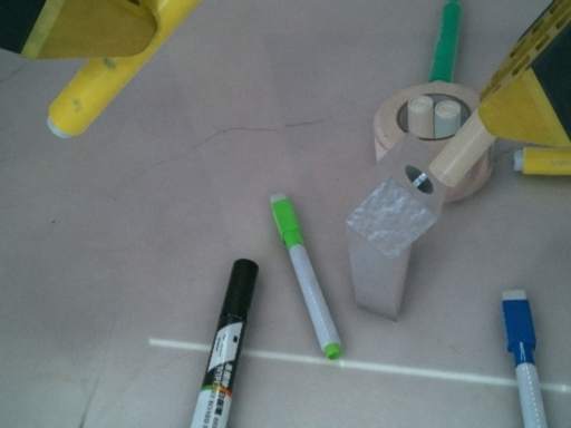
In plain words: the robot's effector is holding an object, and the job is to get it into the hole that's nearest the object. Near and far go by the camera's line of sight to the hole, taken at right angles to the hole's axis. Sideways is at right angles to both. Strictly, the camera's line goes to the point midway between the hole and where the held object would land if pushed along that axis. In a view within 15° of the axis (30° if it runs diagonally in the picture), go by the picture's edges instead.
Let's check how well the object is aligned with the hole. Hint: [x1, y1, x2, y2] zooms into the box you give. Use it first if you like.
[380, 70, 520, 210]
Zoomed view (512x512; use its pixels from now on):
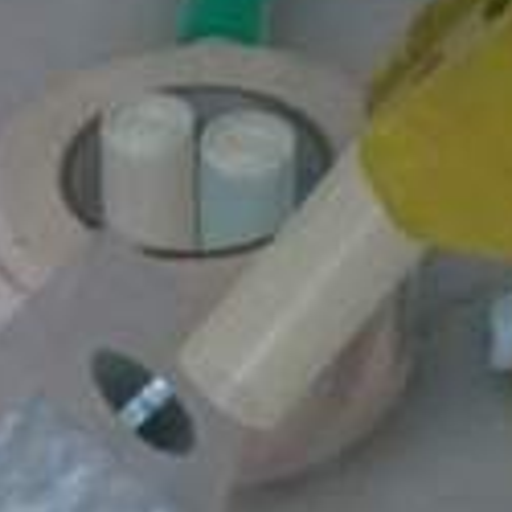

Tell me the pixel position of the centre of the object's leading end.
[226, 390]

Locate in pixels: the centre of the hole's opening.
[143, 402]

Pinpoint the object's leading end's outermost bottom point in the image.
[274, 429]

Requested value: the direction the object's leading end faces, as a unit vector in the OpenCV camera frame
[-0.52, 0.72, 0.46]

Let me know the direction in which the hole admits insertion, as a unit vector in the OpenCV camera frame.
[-0.57, 0.61, 0.55]

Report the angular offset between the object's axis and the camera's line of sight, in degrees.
73 deg

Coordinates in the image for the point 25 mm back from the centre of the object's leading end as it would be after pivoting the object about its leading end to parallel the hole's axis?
[371, 257]

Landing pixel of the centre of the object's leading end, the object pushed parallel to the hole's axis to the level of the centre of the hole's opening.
[185, 429]

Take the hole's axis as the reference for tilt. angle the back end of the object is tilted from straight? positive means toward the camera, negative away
-5°

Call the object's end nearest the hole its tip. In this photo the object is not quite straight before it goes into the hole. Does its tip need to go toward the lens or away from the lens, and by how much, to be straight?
Away from the lens, 5°

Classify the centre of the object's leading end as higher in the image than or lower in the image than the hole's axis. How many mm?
lower, 6.0 mm

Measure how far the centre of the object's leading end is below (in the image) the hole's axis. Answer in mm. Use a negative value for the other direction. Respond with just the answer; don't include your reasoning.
6.0

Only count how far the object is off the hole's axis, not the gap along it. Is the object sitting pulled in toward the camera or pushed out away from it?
Pushed out away from the camera, 3.4 mm.

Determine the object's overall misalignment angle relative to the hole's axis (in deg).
9 deg
